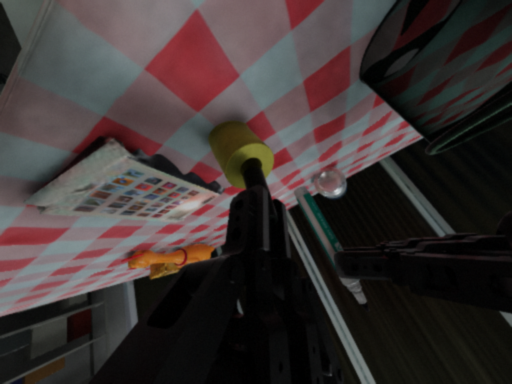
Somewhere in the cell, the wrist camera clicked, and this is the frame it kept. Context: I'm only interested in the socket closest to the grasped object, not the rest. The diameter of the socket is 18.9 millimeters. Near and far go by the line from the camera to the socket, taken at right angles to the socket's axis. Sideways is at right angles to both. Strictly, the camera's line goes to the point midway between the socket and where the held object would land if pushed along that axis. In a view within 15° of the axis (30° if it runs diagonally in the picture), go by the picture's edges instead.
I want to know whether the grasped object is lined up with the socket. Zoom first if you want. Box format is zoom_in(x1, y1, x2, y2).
zoom_in(200, 110, 300, 210)
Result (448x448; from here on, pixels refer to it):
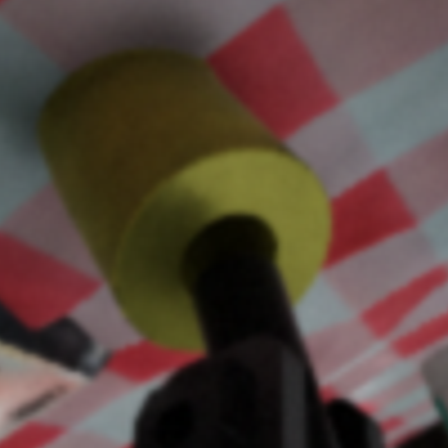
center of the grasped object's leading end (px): (237, 289)
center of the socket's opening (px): (229, 260)
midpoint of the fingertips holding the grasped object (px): (273, 439)
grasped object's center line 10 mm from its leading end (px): (249, 329)
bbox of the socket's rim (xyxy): [180, 212, 277, 304]
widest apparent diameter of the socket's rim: 107 px
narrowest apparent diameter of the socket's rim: 80 px
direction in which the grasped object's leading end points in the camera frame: [-0.21, -0.72, 0.66]
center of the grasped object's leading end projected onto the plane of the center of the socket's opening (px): (220, 266)
